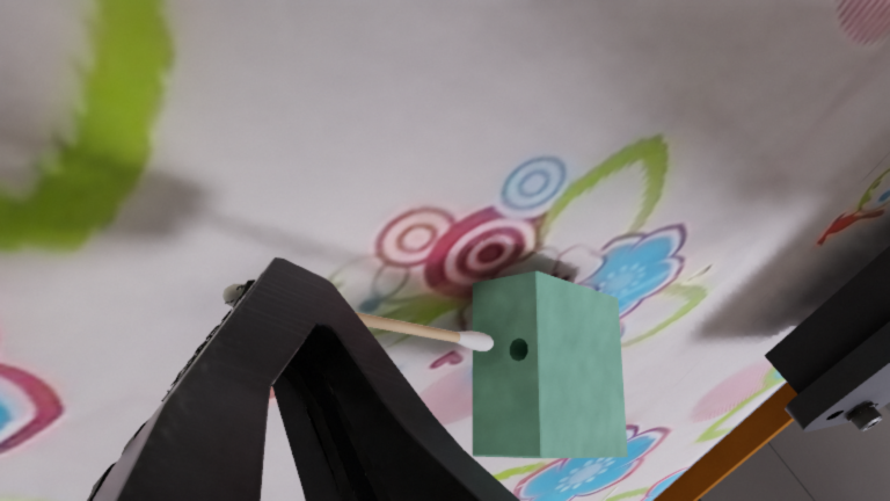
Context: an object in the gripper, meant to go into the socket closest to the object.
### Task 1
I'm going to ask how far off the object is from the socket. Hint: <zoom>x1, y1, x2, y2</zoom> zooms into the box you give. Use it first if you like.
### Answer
<zoom>380, 290, 570, 480</zoom>
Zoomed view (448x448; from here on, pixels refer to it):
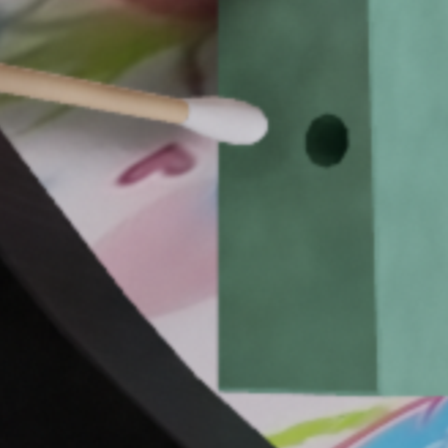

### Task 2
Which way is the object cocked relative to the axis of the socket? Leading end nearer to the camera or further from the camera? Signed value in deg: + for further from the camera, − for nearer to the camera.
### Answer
+1

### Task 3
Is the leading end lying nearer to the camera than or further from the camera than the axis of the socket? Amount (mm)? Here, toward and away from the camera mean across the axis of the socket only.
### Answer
3 mm further

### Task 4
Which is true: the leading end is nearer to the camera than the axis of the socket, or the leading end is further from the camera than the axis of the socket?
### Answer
Further
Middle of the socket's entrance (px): x=326, y=140
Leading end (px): x=261, y=126
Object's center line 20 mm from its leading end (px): x=119, y=99
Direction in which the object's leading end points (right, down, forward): [0.66, 0.22, 0.72]
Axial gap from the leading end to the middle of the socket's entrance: 7 mm
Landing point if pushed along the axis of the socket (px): x=304, y=134
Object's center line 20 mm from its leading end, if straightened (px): x=117, y=100
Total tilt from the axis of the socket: 1 degree
